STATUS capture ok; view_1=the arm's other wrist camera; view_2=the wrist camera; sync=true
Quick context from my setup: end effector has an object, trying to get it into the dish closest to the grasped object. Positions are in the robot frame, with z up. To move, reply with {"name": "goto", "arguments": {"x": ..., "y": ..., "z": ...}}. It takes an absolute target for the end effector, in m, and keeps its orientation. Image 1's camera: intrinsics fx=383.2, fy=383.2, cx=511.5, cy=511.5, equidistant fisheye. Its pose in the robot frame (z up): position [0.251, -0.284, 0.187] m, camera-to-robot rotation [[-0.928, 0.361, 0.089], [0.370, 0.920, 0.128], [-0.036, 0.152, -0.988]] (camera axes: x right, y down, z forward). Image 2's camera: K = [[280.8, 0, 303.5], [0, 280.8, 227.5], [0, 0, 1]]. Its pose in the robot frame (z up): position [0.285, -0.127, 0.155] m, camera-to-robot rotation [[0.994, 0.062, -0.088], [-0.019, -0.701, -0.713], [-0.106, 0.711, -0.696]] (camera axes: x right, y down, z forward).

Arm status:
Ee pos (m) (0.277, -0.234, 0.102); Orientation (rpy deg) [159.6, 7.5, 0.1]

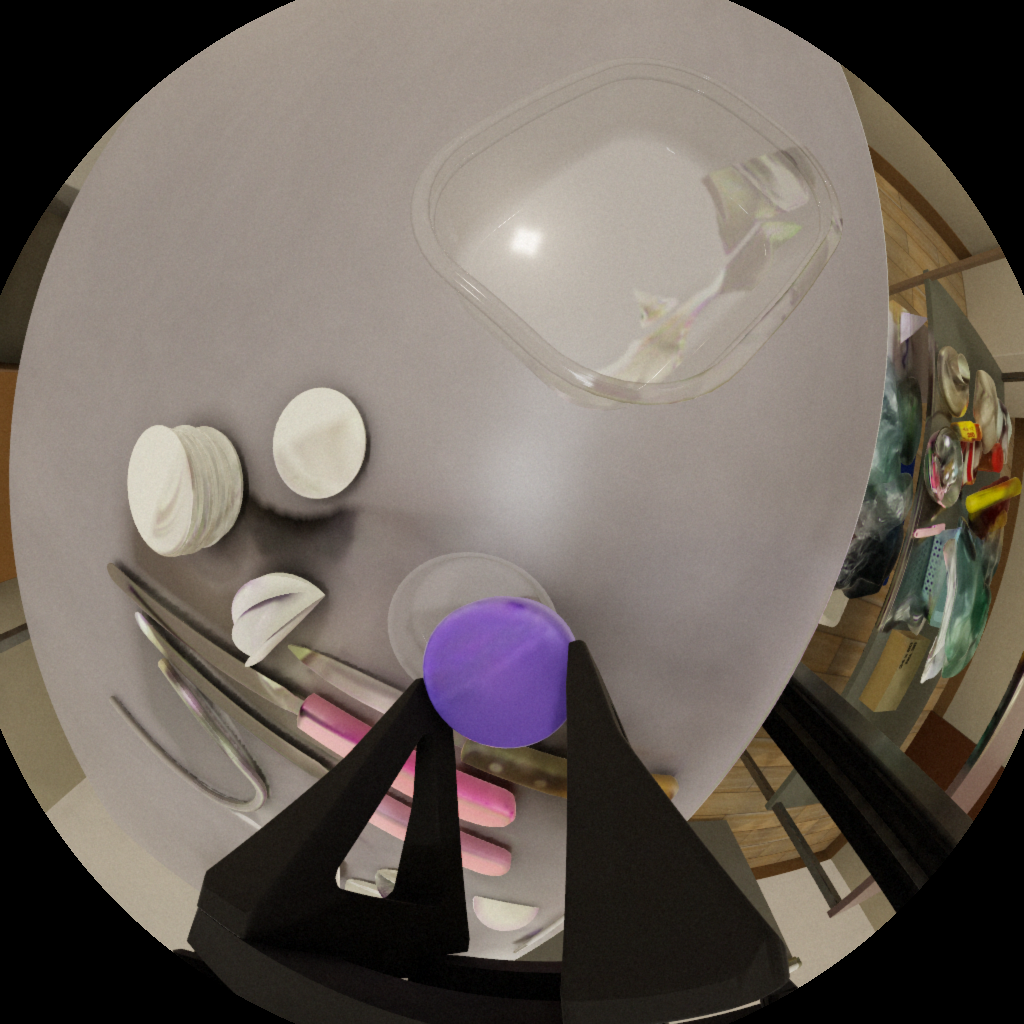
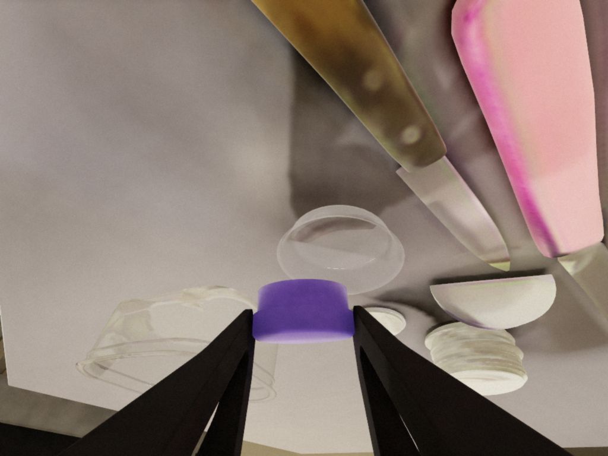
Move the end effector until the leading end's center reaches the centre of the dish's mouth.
{"name": "goto", "arguments": {"x": 0.292, "y": -0.236, "z": 0.082}}
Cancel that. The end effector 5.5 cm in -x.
{"name": "goto", "arguments": {"x": 0.222, "y": -0.234, "z": 0.102}}
